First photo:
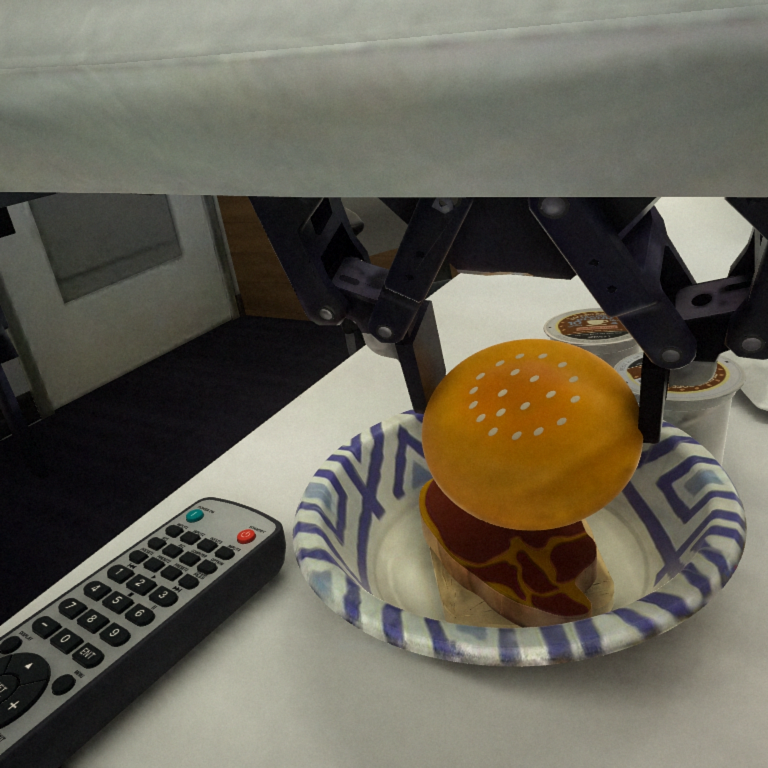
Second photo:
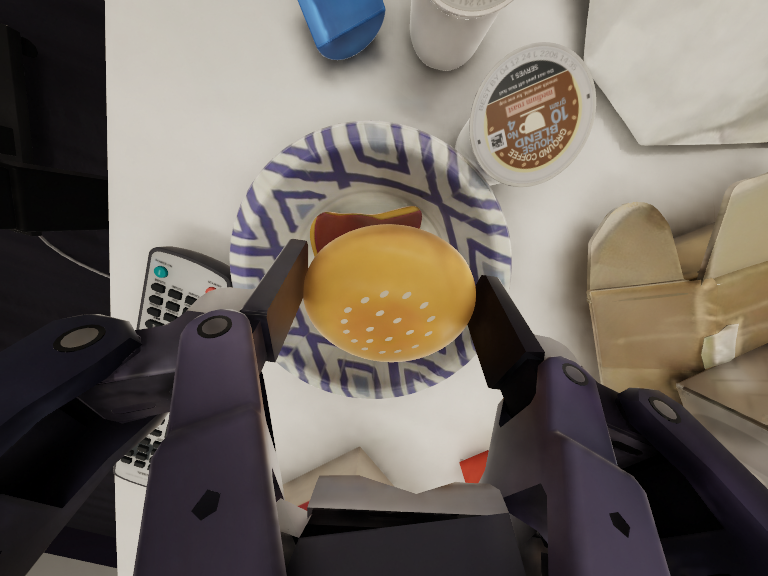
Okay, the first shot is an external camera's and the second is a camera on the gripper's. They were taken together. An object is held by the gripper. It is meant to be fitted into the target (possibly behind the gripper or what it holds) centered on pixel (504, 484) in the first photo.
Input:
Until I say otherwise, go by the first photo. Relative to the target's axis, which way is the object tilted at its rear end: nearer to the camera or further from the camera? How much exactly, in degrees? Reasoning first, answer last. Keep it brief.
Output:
If it were straight, the object would be seen about 60° from end-on
It's seen about 34° from end-on
Its rear end leans 60 - 34 = 26° nearer to the camera, so its leading end points further from the camera
Answer: 26 deg nearer

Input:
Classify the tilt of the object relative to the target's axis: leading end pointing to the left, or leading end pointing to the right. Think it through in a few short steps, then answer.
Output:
Leading end at (528,434)
10 mm back along its center line: (526,417)
If it were straight, that would be at (527,408)
The difference has a component of 1.4 px to the left
At about 3.14 px/mm, that's 1.4 / 3.14 = 0.4 mm
Its rear end leans asin(0.4 / 10) = 2° that way, so its leading end points to the right
Answer: Right

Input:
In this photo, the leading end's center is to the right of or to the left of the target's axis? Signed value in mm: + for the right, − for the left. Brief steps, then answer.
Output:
Leading end at (528,434), target at (504,484)
Gap along the axis ≈ 20.0 mm
Pushed straight in, it lands at (531,484)
Its miss has a component of 27.2 px to the right
Scale that way ≈ 2.93 px/mm
Offset = 27.2 / 2.93 = 9.3 mm
Answer: 9.3

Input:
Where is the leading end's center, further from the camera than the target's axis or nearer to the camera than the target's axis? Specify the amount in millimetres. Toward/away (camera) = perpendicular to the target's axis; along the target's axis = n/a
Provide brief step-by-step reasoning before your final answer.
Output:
The first photo: leading end at (528,434), target at (504,484)
The second photo: leading end at (388,298), target at (370,285)
Let g be the gap along the axis, d the offset away from the first photo's camera, and s the offset to the right in the first photo
s ≈ 9.3 mm
In the first photo it looks 15.9 mm out along the axis: 0.83 g + 0.56 d - 0.01 s = 15.9
In the second photo it looks 3.7 mm out along the axis: 0.28 g - 0.92 d - 0.29 s = 3.7
Solving: g = 19.9 mm, d = -0.9 mm
Answer: 0.9 mm nearer
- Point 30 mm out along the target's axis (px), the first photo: (498,408)
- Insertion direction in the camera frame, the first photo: [0.14, 0.90, 0.42]
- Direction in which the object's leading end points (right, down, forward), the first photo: [0.23, 0.62, 0.75]
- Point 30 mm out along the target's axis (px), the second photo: (365,305)
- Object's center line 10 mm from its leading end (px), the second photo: (388,315)
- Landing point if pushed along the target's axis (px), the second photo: (388,285)
